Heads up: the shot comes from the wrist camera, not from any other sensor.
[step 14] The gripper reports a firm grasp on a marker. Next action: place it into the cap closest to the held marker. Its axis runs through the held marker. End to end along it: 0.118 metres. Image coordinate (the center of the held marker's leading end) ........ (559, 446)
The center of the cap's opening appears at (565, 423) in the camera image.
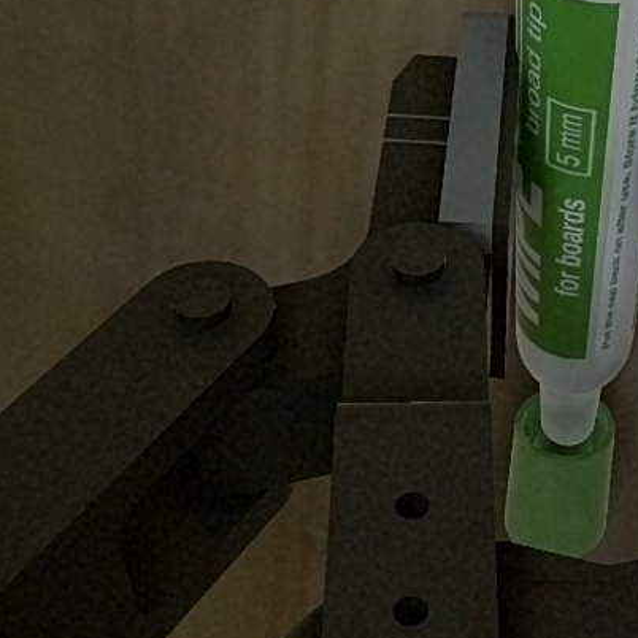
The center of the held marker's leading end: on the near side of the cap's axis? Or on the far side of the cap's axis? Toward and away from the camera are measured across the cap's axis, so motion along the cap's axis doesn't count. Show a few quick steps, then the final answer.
Leading end at (559, 446), cap at (565, 423)
Gap along the axis ≈ 0.5 mm
Pushed straight in, it lands at (559, 449)
Its miss has a component of 26.1 px to the near side
Scale that way ≈ 4.77 px/mm
Offset = 26.1 / 4.77 = 5.5 mm
=> near side
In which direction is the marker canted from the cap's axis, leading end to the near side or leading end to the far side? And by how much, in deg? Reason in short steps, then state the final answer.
Leading end at (559, 446)
50 mm back along its center line: (574, 246)
If it were straight, that would be at (585, 191)
The difference has a component of 49.7 px to the near side
At about 4.9 px/mm, that's 49.7 / 4.9 = 10.1 mm
Its back end leans asin(10.1 / 50) = 12° that way, so its leading end points to the far side
=> 12 degrees to the far side
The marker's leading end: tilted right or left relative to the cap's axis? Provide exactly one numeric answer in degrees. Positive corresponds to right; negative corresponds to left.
1
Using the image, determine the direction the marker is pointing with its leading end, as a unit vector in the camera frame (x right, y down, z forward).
[-0.08, 0.59, 0.80]
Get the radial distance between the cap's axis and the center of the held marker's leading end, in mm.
5.5
